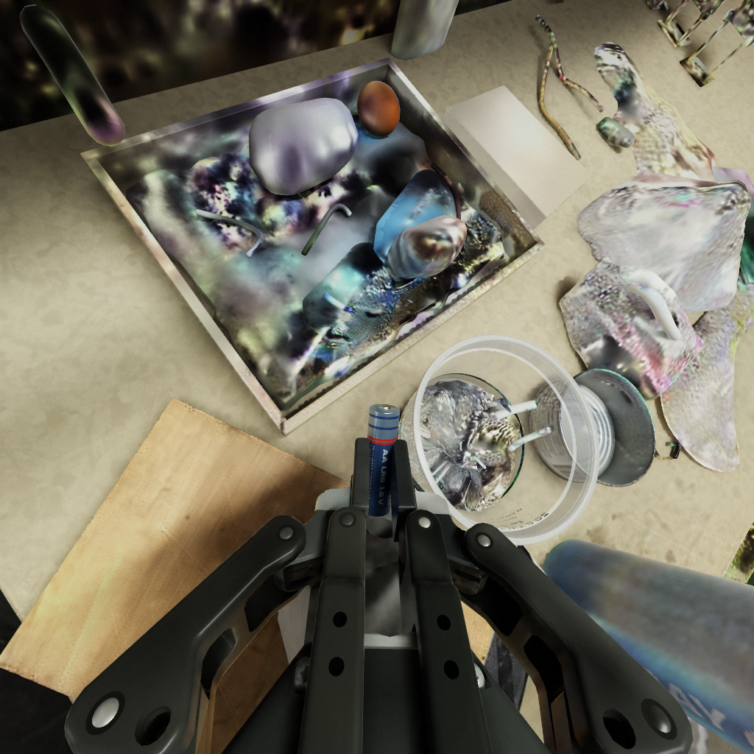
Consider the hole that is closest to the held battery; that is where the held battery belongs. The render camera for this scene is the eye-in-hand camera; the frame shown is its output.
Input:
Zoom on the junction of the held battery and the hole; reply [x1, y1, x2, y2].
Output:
[290, 420, 460, 590]
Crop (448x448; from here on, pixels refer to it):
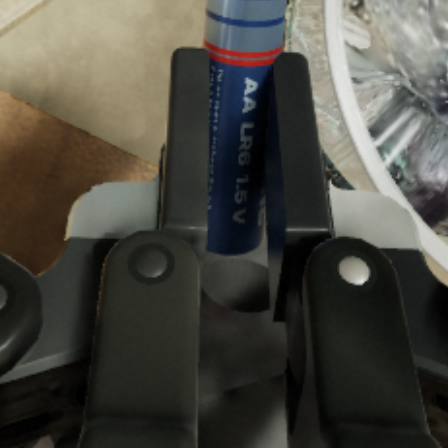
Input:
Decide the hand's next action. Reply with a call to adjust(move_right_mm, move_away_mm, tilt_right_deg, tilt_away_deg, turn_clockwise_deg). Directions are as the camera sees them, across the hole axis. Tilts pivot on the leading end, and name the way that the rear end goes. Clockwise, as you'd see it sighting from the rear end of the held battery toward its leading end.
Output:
adjust(4.3, -1.8, 4, 0, 0)
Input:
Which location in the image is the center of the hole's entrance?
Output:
(242, 284)
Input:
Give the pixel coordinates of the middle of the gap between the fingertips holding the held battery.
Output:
(235, 93)
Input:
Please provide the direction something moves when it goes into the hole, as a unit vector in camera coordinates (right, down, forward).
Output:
[-0.14, 0.98, 0.17]
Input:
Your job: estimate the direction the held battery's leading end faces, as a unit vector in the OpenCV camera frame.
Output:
[-0.08, 0.98, 0.17]
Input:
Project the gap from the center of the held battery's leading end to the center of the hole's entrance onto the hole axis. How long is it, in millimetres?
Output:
8 mm
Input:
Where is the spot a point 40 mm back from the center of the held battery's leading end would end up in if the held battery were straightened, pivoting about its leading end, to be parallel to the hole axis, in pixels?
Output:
(259, 22)
